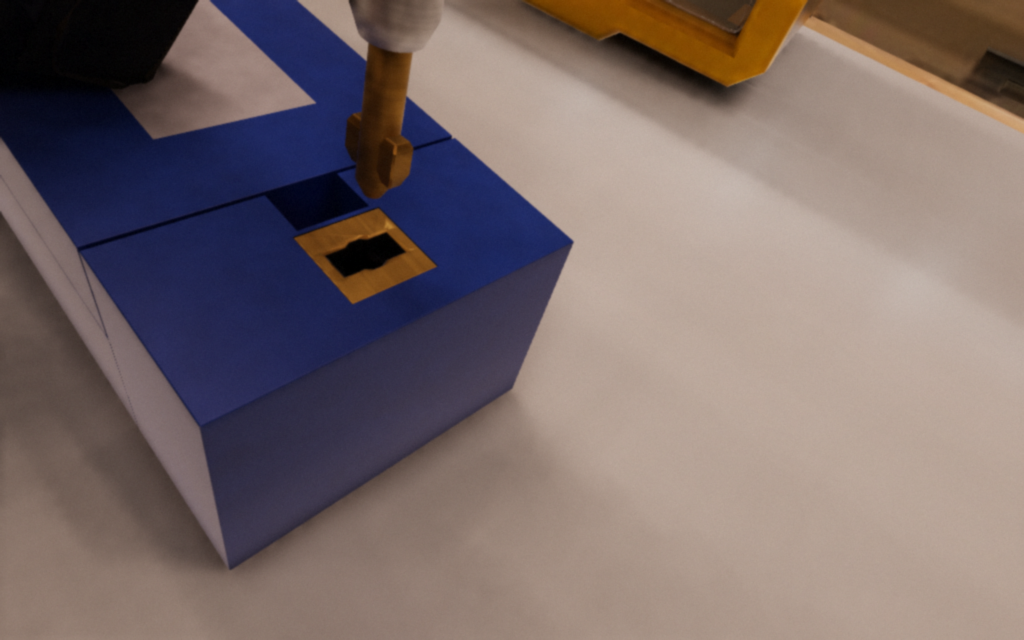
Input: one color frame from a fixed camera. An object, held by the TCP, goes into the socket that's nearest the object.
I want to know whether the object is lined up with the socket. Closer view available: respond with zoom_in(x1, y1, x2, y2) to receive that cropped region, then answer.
zoom_in(190, 0, 580, 390)
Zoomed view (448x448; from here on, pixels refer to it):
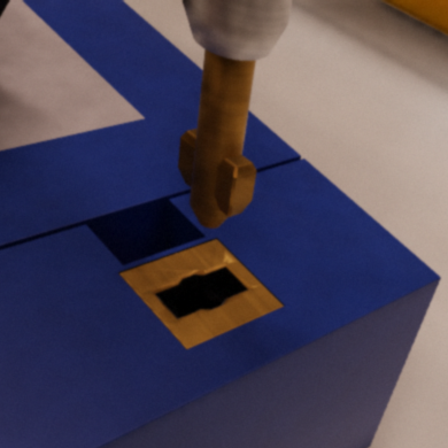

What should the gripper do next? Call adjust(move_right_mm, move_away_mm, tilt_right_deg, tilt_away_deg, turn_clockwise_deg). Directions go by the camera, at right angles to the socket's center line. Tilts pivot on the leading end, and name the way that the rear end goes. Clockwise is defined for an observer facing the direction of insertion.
adjust(0.0, 0.5, -1, -5, 0)

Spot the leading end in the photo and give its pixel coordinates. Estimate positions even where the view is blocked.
(209, 223)

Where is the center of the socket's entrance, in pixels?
(202, 289)

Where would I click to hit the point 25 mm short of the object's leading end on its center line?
(231, 44)

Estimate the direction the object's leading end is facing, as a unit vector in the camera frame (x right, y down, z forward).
[-0.25, 0.71, 0.66]

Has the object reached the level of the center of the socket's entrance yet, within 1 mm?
No

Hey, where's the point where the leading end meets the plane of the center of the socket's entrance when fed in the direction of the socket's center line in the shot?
(202, 291)
